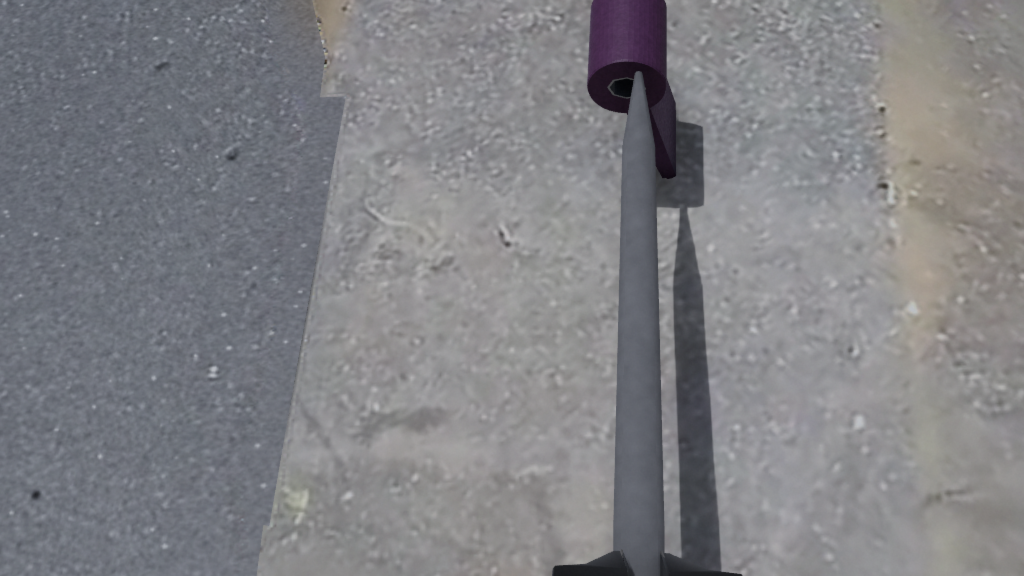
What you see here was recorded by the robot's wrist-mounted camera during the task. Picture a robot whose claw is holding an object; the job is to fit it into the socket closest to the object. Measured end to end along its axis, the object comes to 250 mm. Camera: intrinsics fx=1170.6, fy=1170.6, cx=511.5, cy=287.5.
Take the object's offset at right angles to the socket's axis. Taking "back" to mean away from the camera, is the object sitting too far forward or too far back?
too far forward

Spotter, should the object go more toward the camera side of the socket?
No

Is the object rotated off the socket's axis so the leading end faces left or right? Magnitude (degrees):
1° left

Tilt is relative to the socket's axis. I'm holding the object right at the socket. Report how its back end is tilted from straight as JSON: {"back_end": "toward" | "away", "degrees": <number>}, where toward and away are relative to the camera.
{"back_end": "toward", "degrees": 4}

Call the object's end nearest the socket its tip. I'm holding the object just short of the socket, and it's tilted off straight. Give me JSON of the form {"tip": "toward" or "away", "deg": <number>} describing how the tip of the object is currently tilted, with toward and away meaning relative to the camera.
{"tip": "away", "deg": 4}

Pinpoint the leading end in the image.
[638, 73]

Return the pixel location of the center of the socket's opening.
[626, 88]

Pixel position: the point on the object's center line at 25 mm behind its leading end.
[638, 146]

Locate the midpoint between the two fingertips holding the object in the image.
[638, 556]

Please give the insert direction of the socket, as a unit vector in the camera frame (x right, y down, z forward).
[0.07, -0.85, 0.52]

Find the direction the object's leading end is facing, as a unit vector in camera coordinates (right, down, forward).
[0.06, -0.82, 0.58]

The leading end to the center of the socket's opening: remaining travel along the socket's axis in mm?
1 mm

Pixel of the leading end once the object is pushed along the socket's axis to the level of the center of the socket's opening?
[638, 71]
